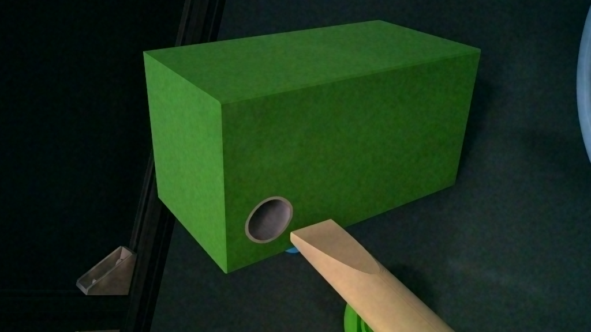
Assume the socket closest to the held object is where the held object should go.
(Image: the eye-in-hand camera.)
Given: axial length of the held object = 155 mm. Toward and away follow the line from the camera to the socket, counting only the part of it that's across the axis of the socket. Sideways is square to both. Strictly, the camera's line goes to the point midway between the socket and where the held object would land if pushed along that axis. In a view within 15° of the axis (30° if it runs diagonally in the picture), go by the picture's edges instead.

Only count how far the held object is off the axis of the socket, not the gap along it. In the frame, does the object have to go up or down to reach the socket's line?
It has to go down in the frame.
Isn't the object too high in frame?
Yes
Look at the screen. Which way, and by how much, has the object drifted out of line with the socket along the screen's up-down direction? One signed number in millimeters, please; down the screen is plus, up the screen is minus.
-5 mm
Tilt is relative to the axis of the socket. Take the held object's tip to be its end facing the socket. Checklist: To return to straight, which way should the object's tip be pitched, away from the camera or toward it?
The tip should be pitched 4° toward the camera.
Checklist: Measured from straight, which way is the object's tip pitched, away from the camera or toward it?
The tip is pitched 4° away from the camera.
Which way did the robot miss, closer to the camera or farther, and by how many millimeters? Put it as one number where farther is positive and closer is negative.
+1 mm
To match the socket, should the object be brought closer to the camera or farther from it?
Closer
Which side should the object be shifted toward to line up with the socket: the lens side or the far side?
the lens side
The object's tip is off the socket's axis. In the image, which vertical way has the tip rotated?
Up
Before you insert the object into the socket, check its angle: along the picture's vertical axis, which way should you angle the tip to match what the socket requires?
Down
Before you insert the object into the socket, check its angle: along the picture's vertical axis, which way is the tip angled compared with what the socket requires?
Up
